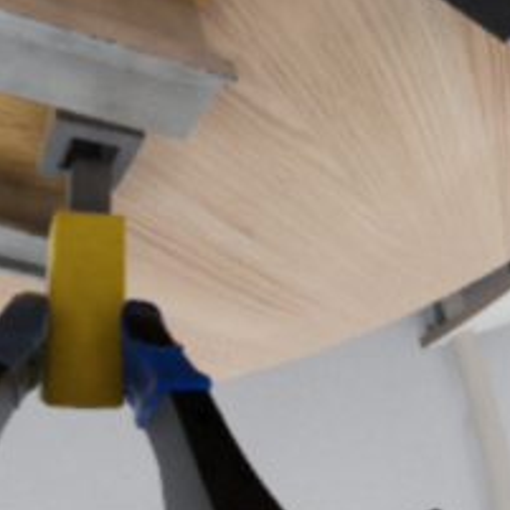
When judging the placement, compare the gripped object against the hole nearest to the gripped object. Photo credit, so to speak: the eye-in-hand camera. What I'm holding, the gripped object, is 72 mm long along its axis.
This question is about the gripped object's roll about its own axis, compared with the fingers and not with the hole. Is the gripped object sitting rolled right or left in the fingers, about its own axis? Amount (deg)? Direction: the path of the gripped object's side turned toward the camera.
right, 5.4°
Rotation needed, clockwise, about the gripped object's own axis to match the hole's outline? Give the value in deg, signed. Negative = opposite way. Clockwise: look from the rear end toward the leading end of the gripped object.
6.5
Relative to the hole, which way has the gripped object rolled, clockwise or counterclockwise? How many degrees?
counterclockwise, 6.5°
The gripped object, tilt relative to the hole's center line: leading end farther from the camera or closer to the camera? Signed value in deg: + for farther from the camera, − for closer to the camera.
-11.8
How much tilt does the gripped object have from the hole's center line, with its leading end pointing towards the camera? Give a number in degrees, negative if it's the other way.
11.8
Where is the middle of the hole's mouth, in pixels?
(88, 158)
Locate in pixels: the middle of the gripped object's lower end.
(89, 166)
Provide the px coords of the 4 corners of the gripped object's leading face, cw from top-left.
(74, 156), (109, 160), (103, 175), (69, 171)
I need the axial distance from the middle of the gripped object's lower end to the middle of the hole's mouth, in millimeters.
3.1 mm
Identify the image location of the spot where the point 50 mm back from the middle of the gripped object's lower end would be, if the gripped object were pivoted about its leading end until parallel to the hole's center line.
(86, 320)
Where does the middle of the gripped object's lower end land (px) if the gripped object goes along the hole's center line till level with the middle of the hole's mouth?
(89, 158)
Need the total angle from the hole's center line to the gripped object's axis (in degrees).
11.9°
